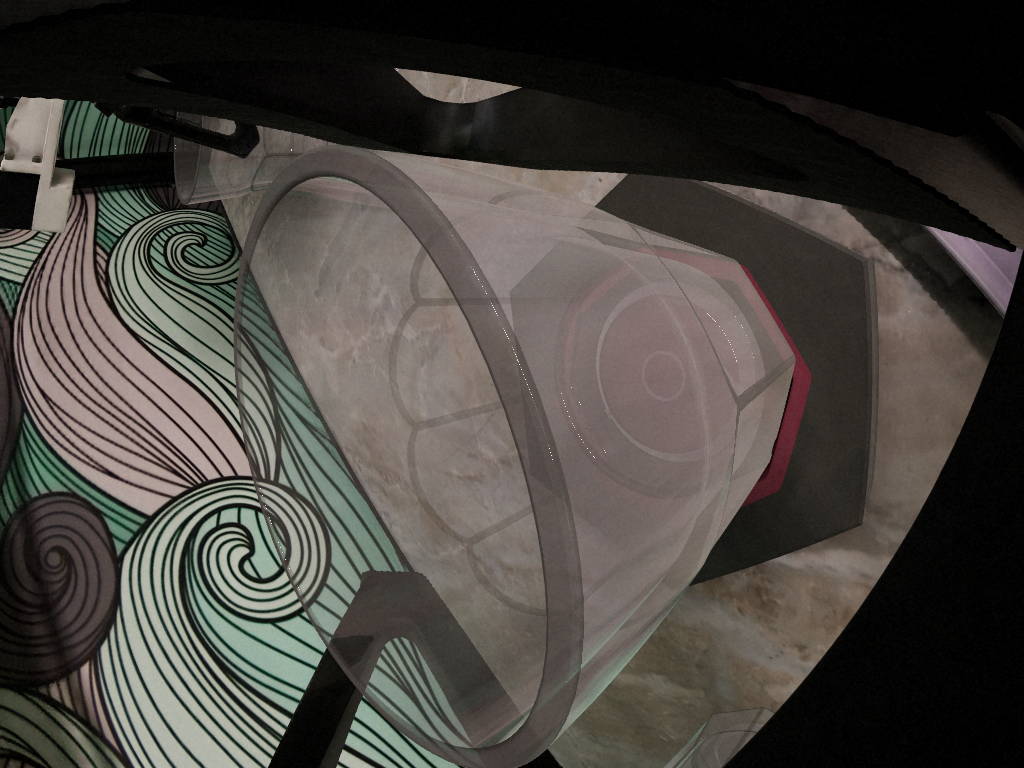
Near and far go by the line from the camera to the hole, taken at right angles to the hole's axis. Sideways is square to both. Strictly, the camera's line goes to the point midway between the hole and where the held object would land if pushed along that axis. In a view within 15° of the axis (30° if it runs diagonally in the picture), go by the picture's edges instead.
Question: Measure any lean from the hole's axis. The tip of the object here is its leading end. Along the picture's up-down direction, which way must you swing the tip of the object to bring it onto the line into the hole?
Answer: Upward
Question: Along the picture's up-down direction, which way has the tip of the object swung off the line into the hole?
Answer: Downward
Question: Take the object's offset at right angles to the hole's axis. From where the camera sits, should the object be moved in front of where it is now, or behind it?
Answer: behind
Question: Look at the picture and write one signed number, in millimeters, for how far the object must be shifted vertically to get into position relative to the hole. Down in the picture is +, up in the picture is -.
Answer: +4.0 mm
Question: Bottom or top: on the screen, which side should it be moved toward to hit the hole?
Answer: bottom
